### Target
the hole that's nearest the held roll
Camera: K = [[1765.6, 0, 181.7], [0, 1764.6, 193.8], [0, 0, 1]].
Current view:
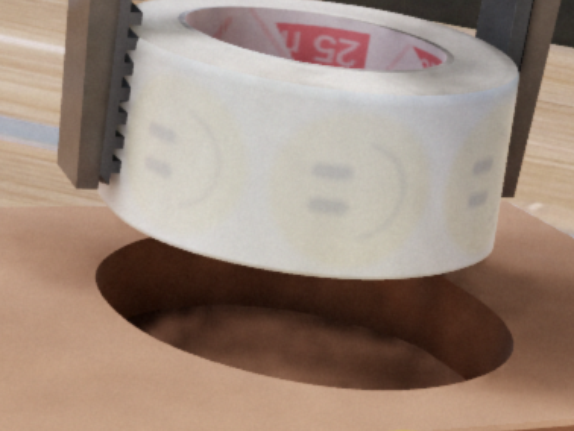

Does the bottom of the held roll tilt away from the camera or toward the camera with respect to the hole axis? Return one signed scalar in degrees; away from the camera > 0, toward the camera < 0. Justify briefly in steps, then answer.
If it were straight, the held roll would be seen about 73° from end-on
It's seen about 74° from end-on
Its top leans 74 - 73 = 1° away from the camera, so its bottom points toward the camera
=> -1
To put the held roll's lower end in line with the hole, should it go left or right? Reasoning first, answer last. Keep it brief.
Bottom at [295, 213], hole at [305, 301]
Gap along the axis ≈ 14.1 mm
Pushed straight in, it lands at [282, 291]
Its miss has a component of 24.4 px left
Scale that way ≈ 5.94 px/mm
Offset = 24.4 / 5.94 = 4.1 mm
=> Right
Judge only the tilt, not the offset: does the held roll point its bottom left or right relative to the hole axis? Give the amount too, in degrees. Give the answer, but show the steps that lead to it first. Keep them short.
Bottom at [295, 213]
30 mm back along its center line: [319, 38]
If it were straight, that would be at [324, 39]
The difference has a component of 5.2 px left
At about 6.16 px/mm, that's 5.2 / 6.16 = 0.8 mm
Its top leans asin(0.8 / 30) = 2° that way, so its bottom points right
=> Right, 2 degrees
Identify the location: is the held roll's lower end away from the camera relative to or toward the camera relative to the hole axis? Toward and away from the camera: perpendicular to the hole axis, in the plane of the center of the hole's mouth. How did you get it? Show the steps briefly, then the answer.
Bottom at [295, 213], hole at [305, 301]
Gap along the axis ≈ 14.1 mm
Pushed straight in, it lands at [282, 291]
Its miss has a component of 6.3 px away from the camera
Scale that way ≈ 1.98 px/mm
Offset = 6.3 / 1.98 = 3.2 mm
=> Away
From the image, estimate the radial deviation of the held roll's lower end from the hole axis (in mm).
5.2 mm
